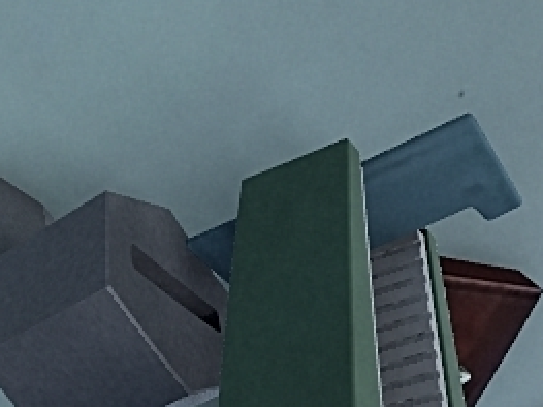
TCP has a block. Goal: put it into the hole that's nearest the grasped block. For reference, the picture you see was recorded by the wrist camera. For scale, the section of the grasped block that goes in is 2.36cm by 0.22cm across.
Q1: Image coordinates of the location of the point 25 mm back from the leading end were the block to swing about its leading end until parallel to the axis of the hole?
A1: (312, 217)
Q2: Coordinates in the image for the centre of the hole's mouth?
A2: (177, 290)
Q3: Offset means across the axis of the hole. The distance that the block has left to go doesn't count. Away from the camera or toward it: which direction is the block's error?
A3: Away from the camera.
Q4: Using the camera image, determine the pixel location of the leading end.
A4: (215, 271)
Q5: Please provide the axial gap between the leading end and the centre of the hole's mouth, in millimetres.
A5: 1.3
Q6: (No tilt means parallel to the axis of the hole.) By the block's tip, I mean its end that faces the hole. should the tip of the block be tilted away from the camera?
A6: no
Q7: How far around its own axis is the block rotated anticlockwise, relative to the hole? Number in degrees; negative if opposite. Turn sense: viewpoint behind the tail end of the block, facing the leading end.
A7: -2
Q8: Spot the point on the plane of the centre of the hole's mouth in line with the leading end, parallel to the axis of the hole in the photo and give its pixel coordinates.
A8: (210, 274)
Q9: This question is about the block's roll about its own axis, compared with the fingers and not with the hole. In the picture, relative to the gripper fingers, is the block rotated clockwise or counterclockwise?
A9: It's rotated clockwise.
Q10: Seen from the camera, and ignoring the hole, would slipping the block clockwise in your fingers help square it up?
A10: No
